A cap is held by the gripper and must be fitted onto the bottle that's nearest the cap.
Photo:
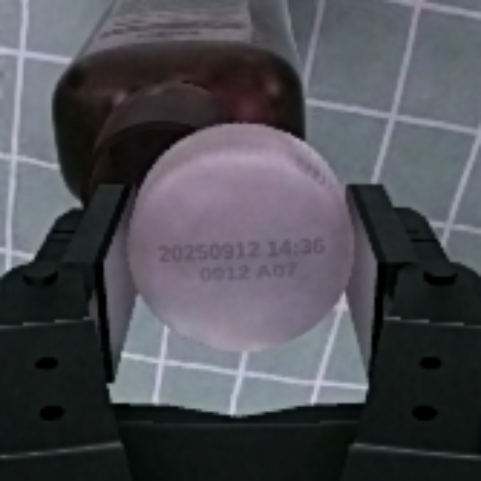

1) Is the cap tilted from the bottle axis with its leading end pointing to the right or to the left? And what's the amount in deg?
0.5° right

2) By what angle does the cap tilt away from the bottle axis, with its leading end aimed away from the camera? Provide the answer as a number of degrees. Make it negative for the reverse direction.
5.9

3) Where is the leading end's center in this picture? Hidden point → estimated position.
(241, 224)

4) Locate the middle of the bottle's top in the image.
(163, 199)

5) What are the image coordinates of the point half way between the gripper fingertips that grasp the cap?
(241, 242)

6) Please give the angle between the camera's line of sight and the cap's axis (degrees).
23.0

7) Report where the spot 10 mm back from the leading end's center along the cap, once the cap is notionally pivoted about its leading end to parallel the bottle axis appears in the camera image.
(240, 250)

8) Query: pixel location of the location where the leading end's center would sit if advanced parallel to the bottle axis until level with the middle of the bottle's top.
(241, 207)
